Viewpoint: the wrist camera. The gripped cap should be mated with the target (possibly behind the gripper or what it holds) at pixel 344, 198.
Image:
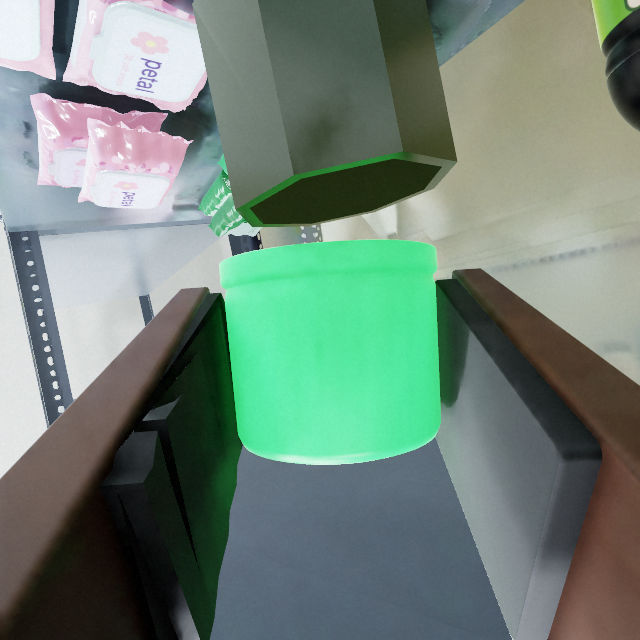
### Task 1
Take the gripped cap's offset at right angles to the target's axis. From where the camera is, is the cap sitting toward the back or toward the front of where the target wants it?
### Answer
back
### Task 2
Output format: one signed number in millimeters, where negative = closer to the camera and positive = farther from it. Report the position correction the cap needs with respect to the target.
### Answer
-12
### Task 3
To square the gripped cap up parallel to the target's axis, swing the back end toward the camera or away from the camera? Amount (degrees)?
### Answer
Away, 1.3°
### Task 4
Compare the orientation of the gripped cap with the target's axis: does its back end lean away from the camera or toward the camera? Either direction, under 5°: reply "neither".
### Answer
neither
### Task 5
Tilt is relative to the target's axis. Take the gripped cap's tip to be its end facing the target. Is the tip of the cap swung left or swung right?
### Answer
It's swung right.
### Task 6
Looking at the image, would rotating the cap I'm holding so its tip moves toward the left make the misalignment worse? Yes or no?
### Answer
No
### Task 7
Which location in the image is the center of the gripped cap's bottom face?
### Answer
(327, 258)
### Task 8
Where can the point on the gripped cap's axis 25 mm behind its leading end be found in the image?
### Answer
(339, 431)
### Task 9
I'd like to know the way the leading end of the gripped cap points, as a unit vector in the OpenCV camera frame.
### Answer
[-0.07, -1.00, -0.02]
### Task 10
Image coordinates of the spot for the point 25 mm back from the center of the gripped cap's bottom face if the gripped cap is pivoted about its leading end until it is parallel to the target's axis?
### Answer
(362, 427)
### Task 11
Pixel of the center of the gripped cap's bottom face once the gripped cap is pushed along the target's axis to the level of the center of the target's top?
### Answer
(320, 225)
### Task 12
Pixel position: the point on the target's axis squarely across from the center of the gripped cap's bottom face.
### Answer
(353, 241)
